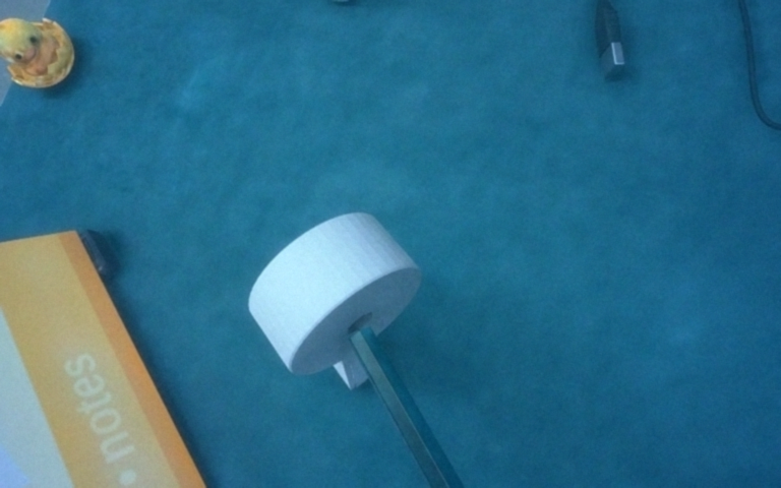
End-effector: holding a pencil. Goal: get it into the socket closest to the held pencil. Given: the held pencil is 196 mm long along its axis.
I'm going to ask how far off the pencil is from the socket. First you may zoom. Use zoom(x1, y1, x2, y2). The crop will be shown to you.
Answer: zoom(290, 260, 470, 440)
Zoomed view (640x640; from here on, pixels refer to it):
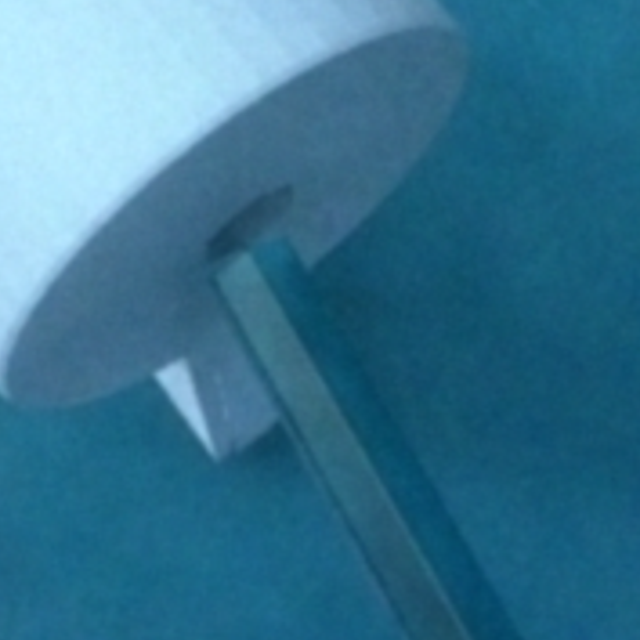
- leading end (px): (248, 264)
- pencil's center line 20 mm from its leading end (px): (366, 471)
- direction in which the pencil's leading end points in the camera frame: [-0.50, -0.75, 0.44]
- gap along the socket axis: 5.2 mm
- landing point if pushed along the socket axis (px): (213, 218)
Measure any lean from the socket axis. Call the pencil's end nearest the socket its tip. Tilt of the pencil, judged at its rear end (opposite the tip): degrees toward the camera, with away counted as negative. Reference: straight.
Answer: 3°
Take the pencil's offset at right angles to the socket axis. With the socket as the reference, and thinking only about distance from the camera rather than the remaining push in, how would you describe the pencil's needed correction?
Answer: Further from the camera
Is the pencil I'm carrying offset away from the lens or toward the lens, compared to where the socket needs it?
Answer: It's offset toward the lens.
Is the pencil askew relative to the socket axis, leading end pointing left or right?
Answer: right
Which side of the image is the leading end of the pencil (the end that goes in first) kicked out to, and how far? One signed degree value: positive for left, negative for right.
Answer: -7°
